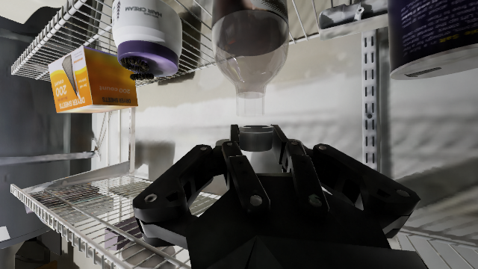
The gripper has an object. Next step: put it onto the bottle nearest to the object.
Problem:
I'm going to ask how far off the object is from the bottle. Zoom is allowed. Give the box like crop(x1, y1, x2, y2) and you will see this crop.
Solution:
crop(210, 90, 310, 190)
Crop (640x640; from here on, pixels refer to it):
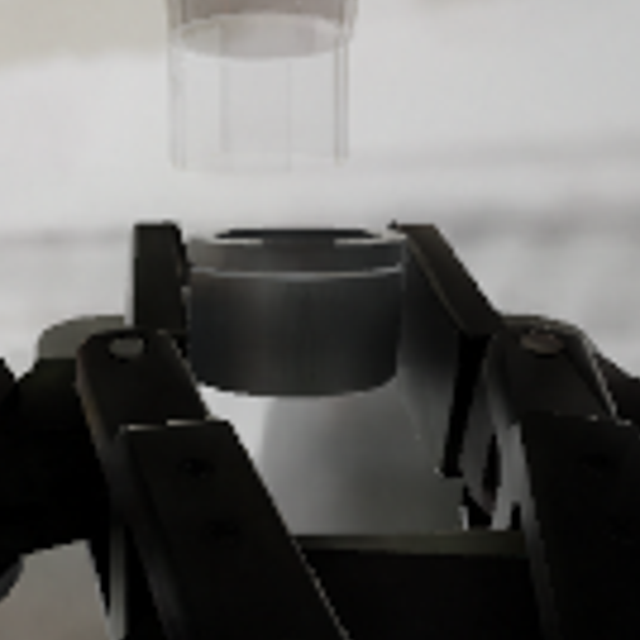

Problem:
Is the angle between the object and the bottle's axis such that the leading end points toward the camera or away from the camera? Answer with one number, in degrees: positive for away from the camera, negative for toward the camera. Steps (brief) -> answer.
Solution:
If it were straight, the object would be seen about 86° from end-on
It's seen about 94° from end-on
Its back end leans 94 - 86 = 8° away from the camera, so its leading end points toward the camera
So: -8

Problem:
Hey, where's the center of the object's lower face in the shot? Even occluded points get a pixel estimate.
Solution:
[295, 234]

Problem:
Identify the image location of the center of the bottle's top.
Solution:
[258, 165]

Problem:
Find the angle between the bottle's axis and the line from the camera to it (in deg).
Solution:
83

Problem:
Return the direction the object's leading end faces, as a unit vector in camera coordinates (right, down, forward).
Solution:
[-0.01, -0.99, -0.12]

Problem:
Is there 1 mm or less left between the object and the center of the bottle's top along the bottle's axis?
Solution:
no

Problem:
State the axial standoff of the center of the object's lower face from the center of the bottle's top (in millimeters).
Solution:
9.9

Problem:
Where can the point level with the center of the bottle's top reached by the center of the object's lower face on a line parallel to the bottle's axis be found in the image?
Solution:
[295, 164]
